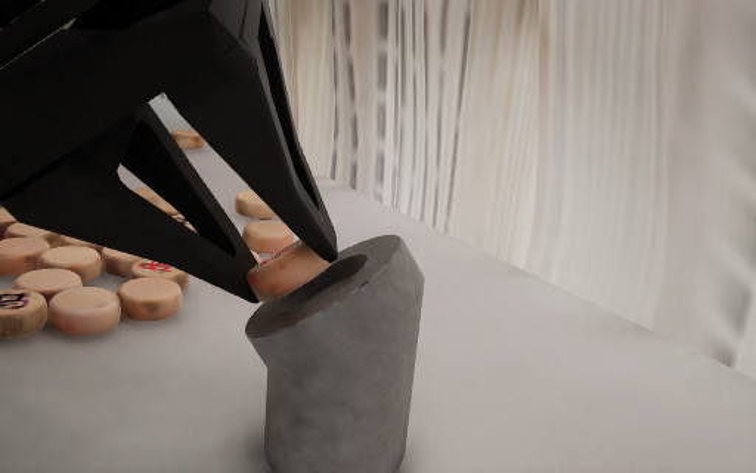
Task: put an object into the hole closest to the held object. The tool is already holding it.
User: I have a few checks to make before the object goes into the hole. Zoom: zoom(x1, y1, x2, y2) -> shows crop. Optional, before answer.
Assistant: zoom(220, 160, 410, 350)
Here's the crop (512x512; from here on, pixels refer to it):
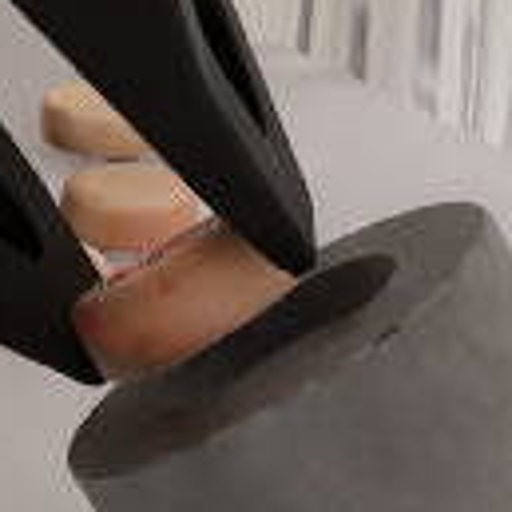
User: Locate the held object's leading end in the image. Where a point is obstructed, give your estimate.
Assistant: (214, 327)
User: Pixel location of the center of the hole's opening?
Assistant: (275, 329)
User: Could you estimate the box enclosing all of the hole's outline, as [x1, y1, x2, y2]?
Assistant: [156, 254, 396, 408]
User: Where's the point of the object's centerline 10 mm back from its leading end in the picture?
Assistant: (168, 250)
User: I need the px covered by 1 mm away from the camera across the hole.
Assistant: 2.1
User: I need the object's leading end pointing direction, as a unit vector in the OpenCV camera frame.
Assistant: [0.50, 0.86, 0.12]
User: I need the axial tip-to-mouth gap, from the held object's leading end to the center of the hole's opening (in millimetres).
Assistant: 4.0 mm
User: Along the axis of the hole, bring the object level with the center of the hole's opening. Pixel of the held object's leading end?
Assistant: (233, 357)
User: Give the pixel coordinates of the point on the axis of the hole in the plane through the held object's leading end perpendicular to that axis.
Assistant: (257, 299)
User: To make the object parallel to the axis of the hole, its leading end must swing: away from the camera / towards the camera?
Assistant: away
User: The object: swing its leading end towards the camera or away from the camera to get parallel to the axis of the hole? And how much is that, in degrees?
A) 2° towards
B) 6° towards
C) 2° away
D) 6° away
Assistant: D
